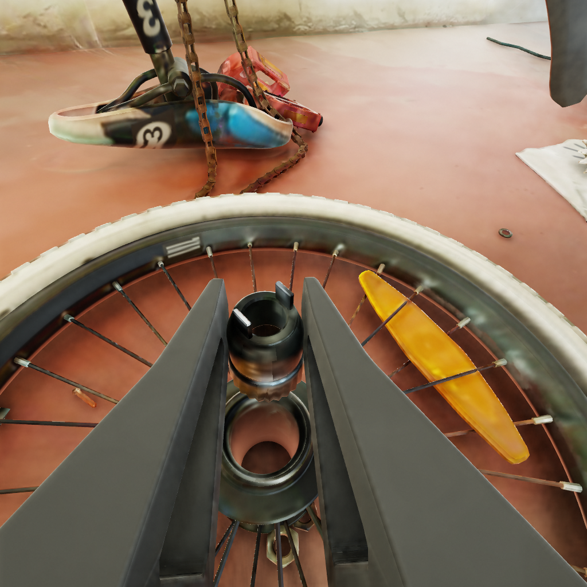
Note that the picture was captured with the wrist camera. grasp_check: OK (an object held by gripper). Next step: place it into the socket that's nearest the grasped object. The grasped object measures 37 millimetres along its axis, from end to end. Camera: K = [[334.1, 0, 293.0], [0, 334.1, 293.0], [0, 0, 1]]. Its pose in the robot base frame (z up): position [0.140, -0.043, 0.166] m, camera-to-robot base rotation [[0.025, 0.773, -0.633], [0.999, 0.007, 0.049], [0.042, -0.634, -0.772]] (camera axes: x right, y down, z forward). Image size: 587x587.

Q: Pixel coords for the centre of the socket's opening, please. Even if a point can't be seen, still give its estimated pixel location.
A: [263, 430]
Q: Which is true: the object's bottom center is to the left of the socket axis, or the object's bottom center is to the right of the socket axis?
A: Right
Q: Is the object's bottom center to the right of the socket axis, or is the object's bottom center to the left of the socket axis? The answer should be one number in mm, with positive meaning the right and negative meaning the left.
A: 3
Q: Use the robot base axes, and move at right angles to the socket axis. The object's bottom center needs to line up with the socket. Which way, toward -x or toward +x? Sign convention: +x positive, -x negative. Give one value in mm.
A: 9
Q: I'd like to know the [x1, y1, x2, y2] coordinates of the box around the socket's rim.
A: [219, 388, 307, 479]
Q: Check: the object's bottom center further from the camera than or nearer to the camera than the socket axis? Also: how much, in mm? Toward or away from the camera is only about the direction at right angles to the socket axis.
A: 9 mm further
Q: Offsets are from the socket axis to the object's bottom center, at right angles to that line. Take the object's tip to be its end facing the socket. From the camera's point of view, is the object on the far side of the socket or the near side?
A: The far side
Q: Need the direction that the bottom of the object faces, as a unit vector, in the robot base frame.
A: [-0.01, 0.01, -1.00]
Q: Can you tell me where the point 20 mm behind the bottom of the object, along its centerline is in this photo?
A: [265, 338]
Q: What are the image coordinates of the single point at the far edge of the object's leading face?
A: [265, 340]
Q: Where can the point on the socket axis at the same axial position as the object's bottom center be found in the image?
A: [260, 395]
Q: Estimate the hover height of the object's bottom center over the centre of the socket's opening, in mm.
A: 33
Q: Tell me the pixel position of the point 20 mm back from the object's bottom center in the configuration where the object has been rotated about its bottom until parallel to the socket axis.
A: [266, 337]
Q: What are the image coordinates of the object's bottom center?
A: [267, 370]
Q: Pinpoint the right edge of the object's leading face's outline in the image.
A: [302, 367]
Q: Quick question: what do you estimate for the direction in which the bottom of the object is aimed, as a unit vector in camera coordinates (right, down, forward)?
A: [-0.03, 0.63, 0.78]
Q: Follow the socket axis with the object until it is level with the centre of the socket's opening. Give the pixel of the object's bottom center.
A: [269, 407]
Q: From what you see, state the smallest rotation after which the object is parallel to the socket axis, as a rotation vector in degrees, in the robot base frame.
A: [-1, 0, 0]
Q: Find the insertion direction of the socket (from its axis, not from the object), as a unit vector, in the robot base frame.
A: [0.00, 0.00, -1.00]
